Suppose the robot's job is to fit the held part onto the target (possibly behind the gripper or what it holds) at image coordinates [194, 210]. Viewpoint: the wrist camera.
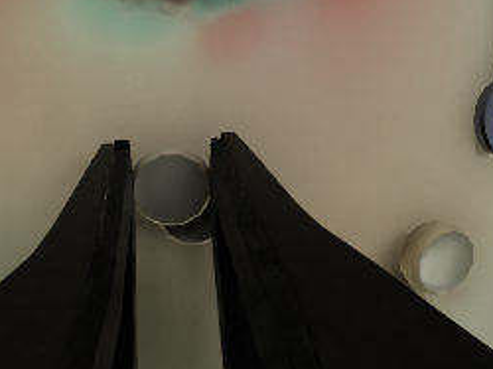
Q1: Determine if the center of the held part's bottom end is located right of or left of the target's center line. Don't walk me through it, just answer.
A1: Left
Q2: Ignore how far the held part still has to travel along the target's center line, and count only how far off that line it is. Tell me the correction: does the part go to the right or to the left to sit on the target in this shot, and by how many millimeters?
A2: To the right, 5.0 millimeters
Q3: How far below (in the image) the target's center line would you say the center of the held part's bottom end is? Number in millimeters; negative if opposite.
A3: -7.0
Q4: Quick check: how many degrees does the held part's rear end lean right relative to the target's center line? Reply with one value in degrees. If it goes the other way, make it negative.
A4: 1
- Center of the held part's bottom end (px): (170, 183)
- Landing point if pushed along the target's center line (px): (170, 178)
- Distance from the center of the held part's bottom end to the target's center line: 8.6 mm
